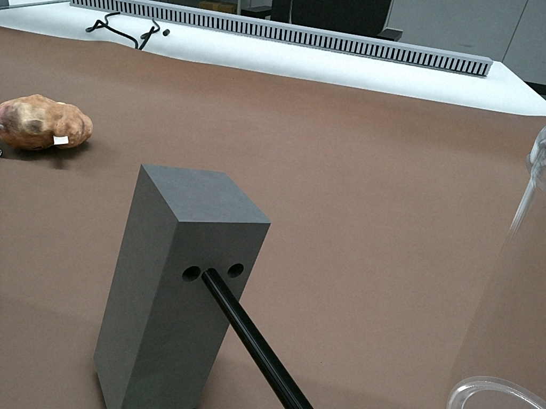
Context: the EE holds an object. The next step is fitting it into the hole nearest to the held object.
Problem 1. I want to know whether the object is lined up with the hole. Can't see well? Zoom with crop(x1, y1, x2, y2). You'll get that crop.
crop(150, 220, 260, 330)
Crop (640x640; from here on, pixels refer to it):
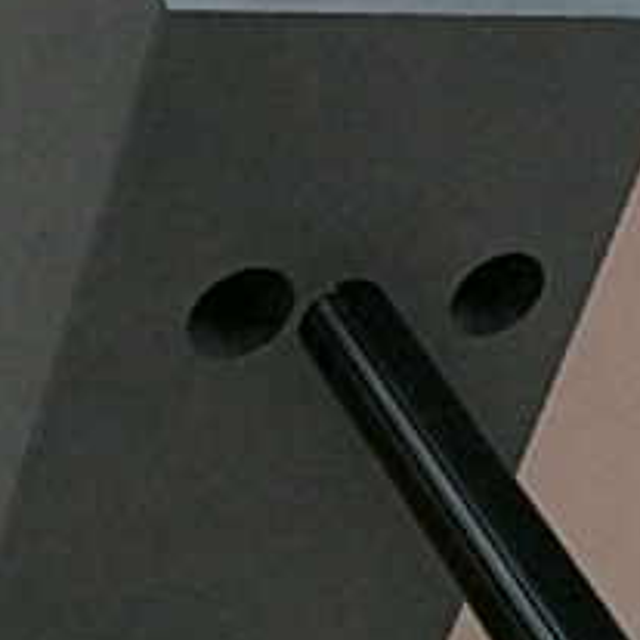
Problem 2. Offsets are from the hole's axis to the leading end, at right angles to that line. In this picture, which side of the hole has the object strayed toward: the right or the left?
It has strayed toward the right.
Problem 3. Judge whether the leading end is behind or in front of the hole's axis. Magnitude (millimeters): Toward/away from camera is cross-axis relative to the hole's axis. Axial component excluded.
In front, 1 mm
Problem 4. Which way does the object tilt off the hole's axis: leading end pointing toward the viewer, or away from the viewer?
Away
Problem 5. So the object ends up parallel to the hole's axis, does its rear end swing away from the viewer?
Yes
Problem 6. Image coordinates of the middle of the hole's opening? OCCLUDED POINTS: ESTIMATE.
(241, 313)
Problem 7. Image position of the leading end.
(343, 319)
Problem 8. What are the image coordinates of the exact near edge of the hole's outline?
(219, 280)
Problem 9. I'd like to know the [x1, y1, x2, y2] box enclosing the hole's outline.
[186, 267, 295, 359]
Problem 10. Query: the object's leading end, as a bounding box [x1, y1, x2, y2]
[298, 279, 388, 359]
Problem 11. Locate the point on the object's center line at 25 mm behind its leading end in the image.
(538, 608)
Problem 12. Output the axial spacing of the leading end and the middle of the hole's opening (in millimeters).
6 mm
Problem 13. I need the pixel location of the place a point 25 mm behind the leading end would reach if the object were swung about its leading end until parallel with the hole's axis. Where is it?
(540, 625)
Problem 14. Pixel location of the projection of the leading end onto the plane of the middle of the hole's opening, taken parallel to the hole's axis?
(303, 256)
